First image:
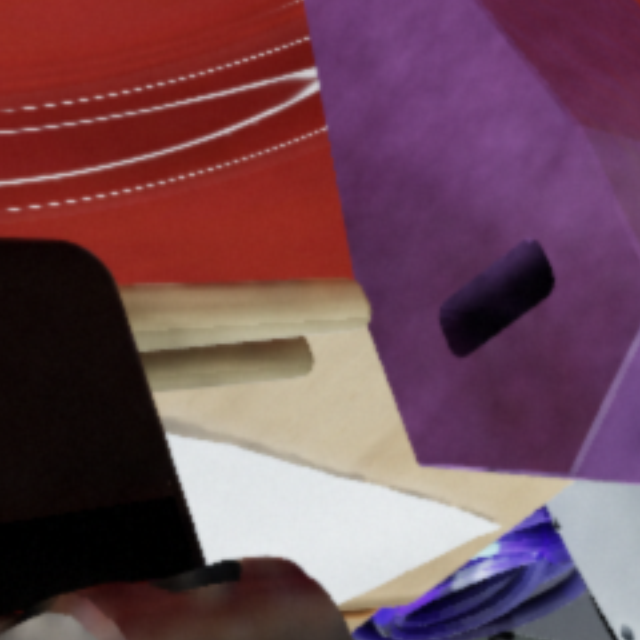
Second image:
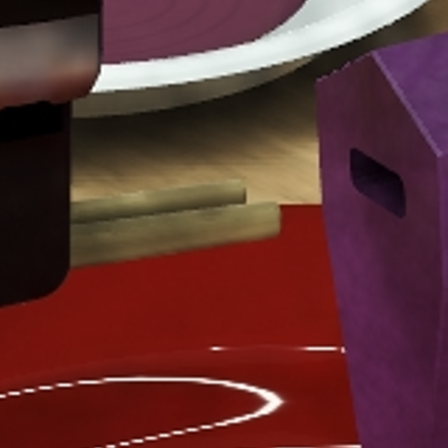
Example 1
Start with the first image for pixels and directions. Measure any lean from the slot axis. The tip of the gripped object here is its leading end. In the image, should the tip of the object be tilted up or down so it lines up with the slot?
down

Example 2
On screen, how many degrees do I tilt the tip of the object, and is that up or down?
8°, down

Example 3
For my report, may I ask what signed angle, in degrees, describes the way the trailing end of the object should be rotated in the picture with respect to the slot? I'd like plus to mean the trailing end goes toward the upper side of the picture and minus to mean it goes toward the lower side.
+8°

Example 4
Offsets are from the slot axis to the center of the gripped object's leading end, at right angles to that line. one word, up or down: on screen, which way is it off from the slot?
down

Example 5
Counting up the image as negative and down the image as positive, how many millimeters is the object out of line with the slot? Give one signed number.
+4.8 mm

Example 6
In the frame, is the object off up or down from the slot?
down

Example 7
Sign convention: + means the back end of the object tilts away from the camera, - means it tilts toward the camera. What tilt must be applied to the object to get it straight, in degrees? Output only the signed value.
+3

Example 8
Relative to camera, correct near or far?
Near

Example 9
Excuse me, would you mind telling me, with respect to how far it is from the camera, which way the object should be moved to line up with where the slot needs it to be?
Nearer the camera

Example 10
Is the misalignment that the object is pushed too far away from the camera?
Yes
